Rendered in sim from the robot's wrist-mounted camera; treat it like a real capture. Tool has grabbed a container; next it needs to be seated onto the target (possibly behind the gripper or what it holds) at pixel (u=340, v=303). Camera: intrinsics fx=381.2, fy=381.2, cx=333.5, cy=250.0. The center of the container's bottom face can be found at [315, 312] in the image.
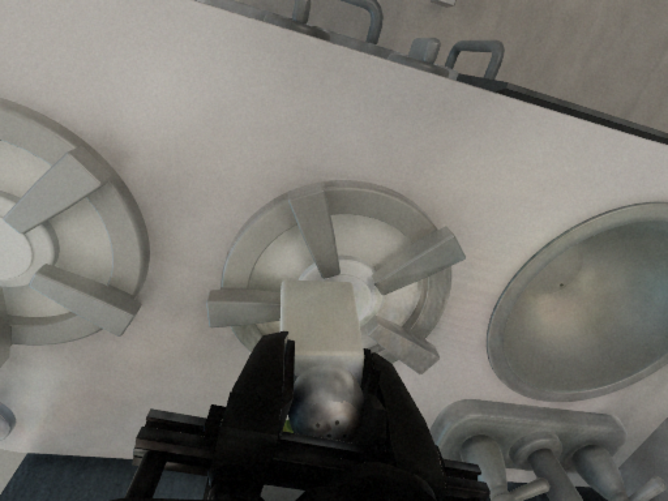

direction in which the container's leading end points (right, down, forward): [-0.08, -0.33, 0.94]
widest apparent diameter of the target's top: 65 px
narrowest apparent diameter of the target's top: 52 px
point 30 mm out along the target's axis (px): [347, 339]

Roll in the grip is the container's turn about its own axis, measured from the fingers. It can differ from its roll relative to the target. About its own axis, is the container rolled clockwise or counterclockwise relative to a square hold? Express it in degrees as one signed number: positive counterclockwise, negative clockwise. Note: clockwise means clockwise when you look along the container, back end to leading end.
12.5

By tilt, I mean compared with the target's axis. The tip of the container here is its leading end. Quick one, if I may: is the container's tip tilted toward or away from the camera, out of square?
Away

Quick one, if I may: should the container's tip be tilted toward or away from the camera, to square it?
Toward

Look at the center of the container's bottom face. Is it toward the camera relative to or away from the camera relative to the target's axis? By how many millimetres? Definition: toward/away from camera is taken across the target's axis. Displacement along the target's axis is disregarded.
toward, 10.5 mm
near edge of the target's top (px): [337, 275]

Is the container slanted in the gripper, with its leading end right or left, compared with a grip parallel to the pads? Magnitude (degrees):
left, 0.2°
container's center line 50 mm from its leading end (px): [320, 377]
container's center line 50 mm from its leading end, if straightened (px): [323, 393]
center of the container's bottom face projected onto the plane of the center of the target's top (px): [313, 291]
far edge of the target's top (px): [343, 328]
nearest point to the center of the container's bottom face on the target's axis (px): [344, 324]
